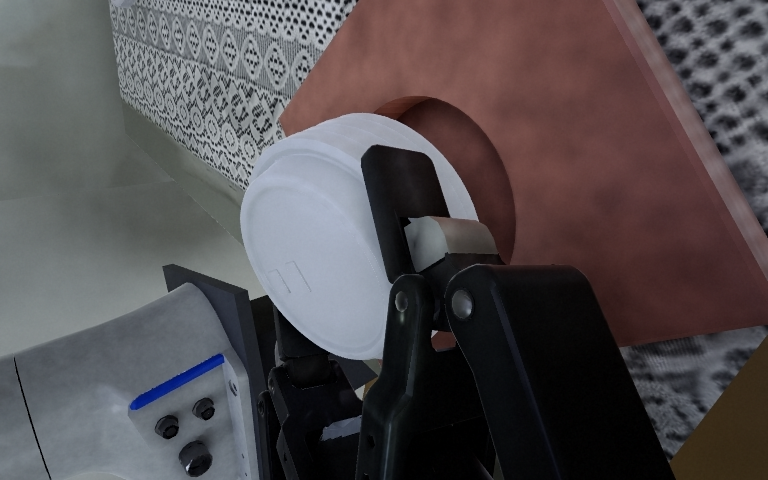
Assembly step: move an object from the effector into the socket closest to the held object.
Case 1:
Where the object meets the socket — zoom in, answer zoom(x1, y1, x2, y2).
zoom(170, 0, 630, 460)
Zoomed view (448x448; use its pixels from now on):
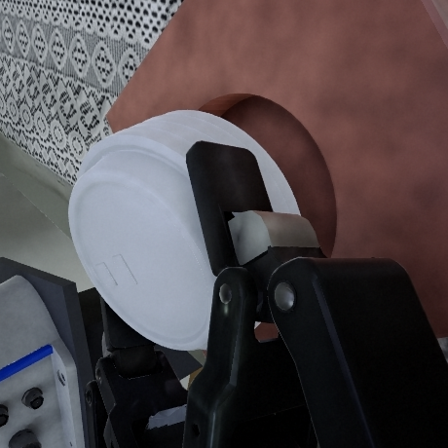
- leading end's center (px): [206, 217]
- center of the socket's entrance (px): [236, 208]
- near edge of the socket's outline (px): [332, 182]
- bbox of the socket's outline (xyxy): [168, 93, 336, 311]
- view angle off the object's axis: 47°
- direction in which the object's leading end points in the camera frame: [0.58, -0.46, 0.67]
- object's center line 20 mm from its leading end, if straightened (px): [165, 228]
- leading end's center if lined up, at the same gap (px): [217, 213]
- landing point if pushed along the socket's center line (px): [225, 212]

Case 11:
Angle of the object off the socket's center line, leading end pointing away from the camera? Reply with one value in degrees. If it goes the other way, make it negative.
3

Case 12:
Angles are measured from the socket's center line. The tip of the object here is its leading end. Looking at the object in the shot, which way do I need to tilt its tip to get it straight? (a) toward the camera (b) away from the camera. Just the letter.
a

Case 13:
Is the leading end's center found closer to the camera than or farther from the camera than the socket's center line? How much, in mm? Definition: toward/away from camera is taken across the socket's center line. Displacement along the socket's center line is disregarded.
7 mm farther

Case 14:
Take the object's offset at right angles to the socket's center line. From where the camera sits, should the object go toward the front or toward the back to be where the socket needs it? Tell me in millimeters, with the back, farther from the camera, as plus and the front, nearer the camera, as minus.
-7 mm

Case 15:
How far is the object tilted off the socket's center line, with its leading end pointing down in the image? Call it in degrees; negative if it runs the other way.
-16

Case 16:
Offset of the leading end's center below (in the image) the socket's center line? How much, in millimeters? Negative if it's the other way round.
0
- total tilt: 16°
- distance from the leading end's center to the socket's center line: 7 mm
